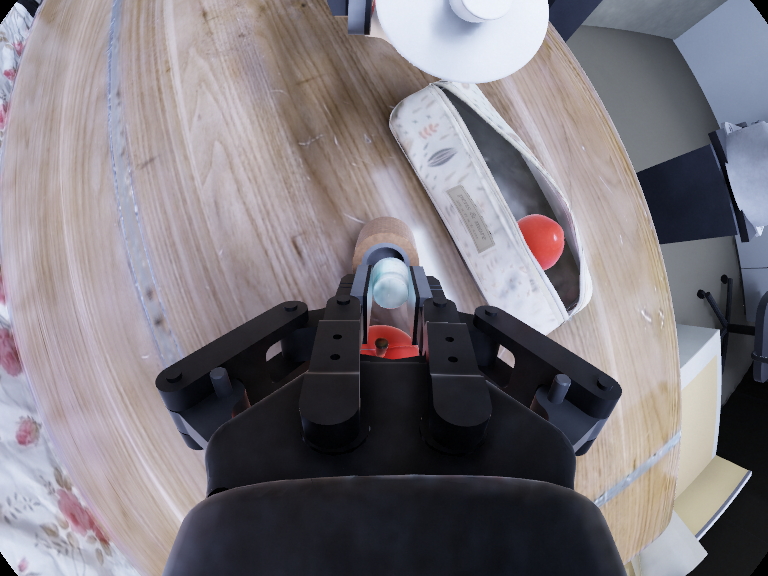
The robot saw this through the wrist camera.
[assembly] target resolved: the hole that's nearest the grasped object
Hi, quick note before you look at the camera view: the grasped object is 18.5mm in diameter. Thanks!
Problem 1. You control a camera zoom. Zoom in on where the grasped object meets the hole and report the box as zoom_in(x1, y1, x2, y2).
zoom_in(340, 230, 440, 330)
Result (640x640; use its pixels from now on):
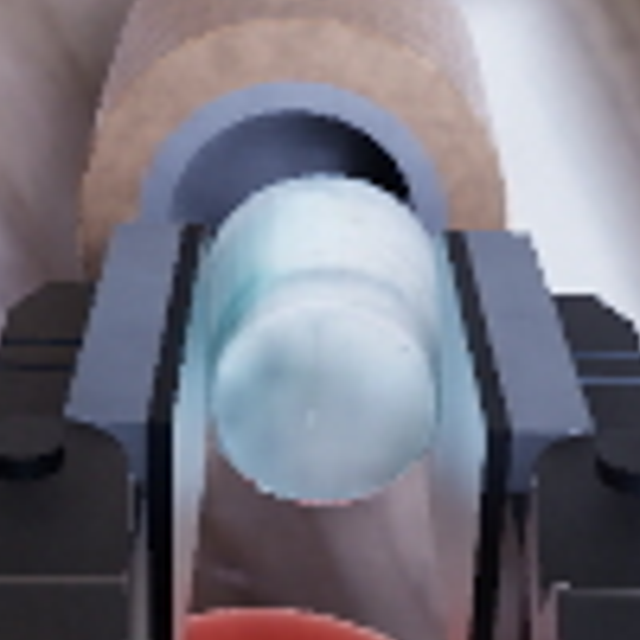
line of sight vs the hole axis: 23°

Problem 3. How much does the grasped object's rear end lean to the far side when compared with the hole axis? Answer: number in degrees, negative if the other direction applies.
0
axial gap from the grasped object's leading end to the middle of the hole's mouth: 4.5 mm
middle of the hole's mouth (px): (292, 227)
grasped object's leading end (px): (322, 286)
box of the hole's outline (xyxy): [167, 110, 416, 338]

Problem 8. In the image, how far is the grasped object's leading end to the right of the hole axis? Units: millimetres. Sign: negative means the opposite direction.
2.4

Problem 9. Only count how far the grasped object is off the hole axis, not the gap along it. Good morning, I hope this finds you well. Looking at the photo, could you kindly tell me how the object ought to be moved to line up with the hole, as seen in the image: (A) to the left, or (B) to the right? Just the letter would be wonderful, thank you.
A
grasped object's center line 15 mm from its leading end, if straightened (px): (322, 375)
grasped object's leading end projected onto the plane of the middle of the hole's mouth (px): (322, 262)

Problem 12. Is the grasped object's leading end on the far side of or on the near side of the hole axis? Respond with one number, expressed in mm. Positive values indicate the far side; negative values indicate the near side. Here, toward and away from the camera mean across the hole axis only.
3.0

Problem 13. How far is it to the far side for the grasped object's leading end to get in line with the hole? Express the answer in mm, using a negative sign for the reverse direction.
-3.0
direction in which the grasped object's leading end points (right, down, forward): [0.01, -0.46, 0.89]
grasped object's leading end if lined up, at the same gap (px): (291, 250)
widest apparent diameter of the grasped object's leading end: 237 px
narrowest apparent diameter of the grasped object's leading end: 214 px
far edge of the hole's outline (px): (291, 338)
